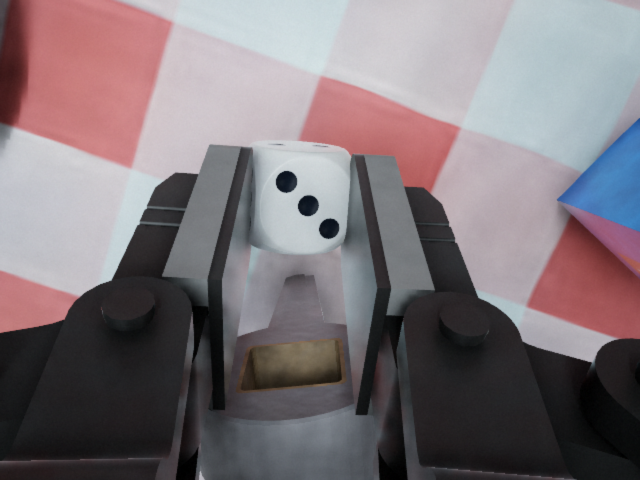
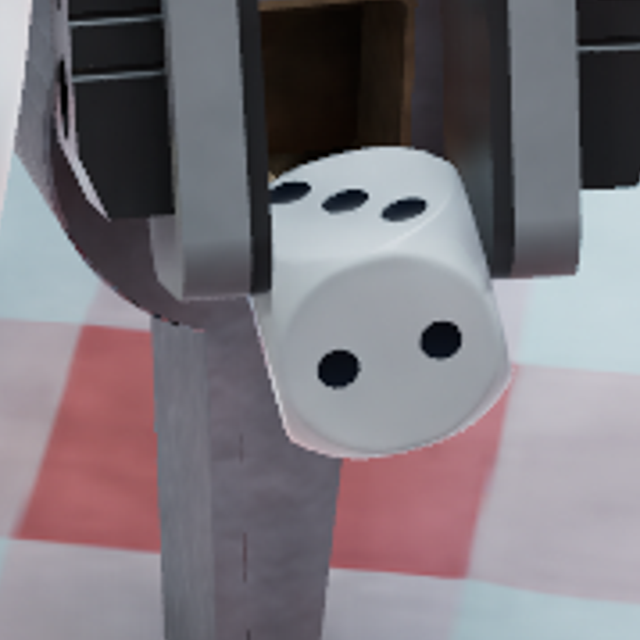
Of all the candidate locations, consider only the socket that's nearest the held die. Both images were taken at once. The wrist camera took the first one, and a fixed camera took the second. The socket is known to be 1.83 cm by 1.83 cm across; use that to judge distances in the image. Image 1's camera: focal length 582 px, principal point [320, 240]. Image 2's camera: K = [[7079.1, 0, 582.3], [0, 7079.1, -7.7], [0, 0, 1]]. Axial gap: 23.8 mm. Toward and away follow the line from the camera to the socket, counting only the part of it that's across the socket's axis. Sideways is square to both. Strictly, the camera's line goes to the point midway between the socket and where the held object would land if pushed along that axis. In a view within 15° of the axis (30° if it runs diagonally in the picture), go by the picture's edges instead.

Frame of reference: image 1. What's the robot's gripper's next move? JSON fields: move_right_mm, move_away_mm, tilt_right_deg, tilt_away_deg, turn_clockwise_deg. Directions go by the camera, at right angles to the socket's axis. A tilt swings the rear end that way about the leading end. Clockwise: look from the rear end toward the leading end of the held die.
{"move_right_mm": -2.6, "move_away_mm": 0.0, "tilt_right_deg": -9, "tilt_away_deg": 2, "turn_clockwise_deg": 15}

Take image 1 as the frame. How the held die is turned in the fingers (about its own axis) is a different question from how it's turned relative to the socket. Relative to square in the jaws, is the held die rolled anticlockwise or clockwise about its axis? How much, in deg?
13° anticlockwise
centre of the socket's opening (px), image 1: [292, 363]
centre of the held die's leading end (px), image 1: [293, 242]
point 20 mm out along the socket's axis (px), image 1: [281, 264]
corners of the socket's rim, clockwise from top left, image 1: [250, 347], [338, 339], [342, 381], [239, 391]
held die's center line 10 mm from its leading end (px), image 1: [296, 188]
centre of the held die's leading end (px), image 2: [354, 251]
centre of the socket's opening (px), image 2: [293, 111]
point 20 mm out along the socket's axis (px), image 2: [371, 222]
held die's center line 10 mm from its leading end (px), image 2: [374, 309]
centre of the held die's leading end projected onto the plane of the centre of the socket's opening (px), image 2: [261, 117]
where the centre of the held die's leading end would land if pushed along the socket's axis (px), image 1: [306, 361]
